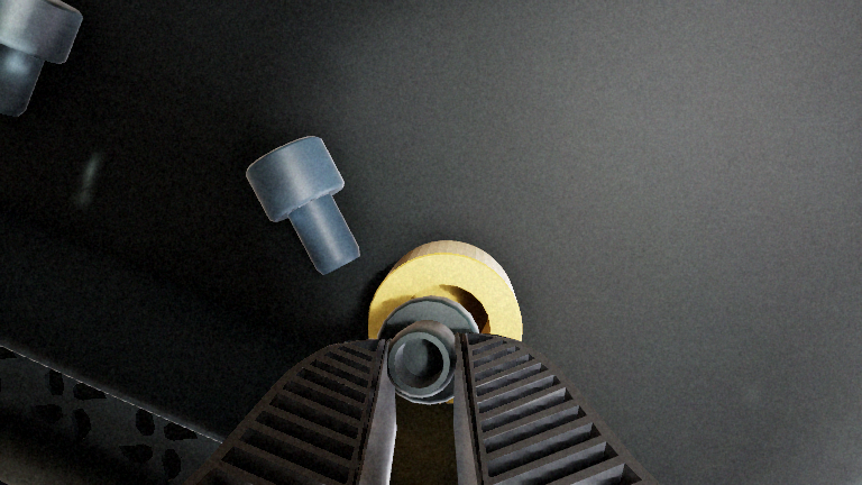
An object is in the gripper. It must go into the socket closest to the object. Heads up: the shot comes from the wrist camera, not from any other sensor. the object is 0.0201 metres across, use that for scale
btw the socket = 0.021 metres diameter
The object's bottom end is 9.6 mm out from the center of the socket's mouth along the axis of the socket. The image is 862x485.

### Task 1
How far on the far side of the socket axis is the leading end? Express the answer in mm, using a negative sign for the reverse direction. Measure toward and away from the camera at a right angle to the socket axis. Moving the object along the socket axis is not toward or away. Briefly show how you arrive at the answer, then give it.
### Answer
Leading end at (432, 343), socket at (443, 330)
Gap along the axis ≈ 9.6 mm
Pushed straight in, it lands at (435, 330)
Its miss has a component of 2.2 px away from the camera
Scale that way ≈ 4.26 px/mm
Offset = 2.2 / 4.26 = 0.5 mm
=> 0.5

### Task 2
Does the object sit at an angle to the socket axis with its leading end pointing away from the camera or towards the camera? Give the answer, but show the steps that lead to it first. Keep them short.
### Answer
If it were straight, the object would be seen about 18° from end-on
It's seen about 7° from end-on
Its back end leans 18 - 7 = 11° towards the camera, so its leading end points away from the camera
=> away

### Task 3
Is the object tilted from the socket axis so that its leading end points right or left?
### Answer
right
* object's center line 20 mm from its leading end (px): (424, 354)
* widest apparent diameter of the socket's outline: 93 px
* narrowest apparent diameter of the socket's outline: 89 px
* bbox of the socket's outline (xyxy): [397, 284, 490, 374]
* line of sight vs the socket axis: 16 degrees
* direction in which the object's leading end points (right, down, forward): [0.07, 0.06, 1.00]
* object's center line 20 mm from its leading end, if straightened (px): (425, 376)
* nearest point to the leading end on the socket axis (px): (441, 342)
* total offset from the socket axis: 2.0 mm
